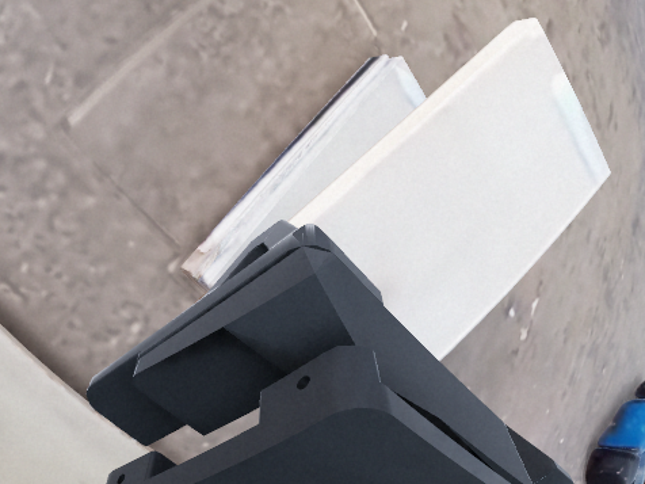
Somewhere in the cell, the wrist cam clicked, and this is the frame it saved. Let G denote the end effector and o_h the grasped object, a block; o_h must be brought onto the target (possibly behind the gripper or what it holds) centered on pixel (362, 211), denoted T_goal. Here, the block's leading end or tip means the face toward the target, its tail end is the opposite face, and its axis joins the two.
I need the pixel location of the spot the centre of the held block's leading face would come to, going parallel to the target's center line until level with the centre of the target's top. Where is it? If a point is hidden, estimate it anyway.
(325, 215)
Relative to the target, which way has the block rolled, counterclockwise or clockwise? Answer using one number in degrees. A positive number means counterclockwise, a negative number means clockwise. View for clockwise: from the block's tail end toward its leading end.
-1
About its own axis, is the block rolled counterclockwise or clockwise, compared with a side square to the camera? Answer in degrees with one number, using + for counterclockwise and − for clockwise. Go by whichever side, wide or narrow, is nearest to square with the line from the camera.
-22
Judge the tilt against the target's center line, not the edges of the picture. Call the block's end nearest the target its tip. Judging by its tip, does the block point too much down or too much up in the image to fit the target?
up
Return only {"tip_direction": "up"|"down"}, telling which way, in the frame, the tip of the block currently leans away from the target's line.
{"tip_direction": "up"}
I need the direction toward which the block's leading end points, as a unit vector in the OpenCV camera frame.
[-0.37, -0.08, 0.92]
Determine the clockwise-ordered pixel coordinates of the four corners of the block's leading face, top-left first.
(194, 301), (513, 20), (591, 166), (335, 424)
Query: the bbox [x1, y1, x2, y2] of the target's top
[206, 53, 462, 383]
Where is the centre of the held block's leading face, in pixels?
(427, 228)
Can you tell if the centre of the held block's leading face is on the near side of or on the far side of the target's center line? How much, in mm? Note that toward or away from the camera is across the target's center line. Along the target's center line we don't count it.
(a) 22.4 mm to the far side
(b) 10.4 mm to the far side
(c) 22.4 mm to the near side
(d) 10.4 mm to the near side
c
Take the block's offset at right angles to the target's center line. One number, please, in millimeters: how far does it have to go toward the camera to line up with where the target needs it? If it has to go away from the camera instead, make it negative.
-22.4 mm
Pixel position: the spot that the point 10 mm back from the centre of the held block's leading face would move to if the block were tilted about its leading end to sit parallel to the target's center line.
(449, 231)
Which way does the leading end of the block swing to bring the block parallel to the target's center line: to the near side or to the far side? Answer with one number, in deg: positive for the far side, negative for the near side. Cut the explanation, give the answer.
-21
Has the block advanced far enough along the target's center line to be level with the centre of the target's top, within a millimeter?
No
